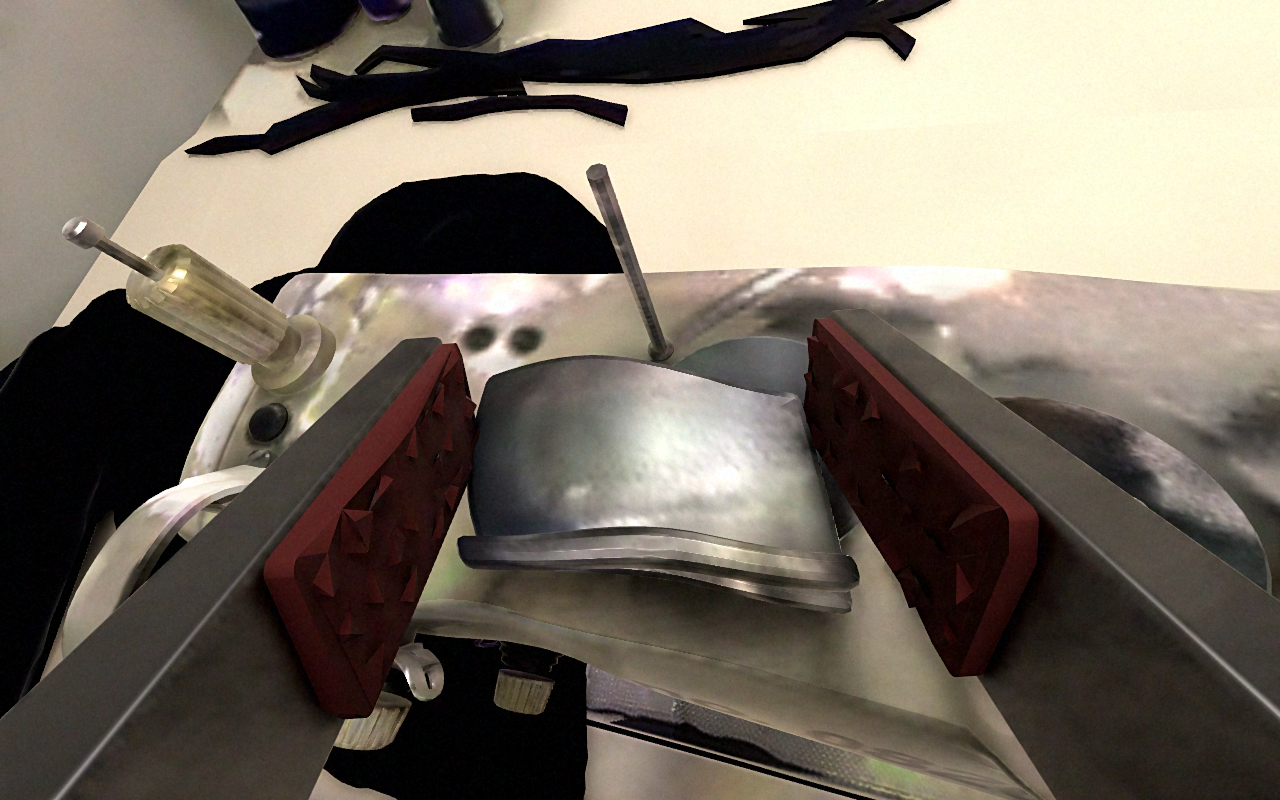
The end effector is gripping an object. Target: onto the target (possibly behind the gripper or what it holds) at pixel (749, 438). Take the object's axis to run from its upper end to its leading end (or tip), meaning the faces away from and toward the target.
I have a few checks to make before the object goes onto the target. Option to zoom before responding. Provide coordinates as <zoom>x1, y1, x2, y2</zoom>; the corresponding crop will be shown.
<zoom>320, 80, 1040, 800</zoom>
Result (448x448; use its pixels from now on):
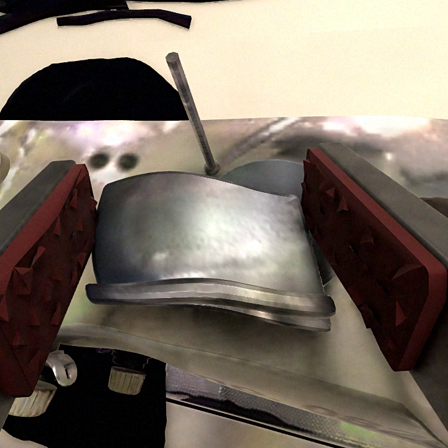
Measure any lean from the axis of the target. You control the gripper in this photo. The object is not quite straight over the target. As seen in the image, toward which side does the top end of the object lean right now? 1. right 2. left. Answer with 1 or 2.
1
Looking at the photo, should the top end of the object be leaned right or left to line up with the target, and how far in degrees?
Left, 12°
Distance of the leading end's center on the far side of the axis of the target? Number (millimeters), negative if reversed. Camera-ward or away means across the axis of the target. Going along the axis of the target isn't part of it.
-3.3
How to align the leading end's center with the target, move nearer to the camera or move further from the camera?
Further
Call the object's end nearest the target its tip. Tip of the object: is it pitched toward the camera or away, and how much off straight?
Toward, 2°
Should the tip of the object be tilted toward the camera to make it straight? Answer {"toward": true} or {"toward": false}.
{"toward": false}
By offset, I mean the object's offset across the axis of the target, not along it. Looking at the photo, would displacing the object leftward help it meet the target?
No
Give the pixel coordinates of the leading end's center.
[205, 239]
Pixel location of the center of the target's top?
[267, 223]
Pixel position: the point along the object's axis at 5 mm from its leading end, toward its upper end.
[205, 230]
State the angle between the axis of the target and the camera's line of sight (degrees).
19°
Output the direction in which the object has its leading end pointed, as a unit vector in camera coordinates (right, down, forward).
[0.03, 0.49, 0.87]
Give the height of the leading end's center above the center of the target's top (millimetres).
14.4 mm
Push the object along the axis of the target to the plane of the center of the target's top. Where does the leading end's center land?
[217, 255]
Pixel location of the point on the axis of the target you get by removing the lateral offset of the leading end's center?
[264, 202]
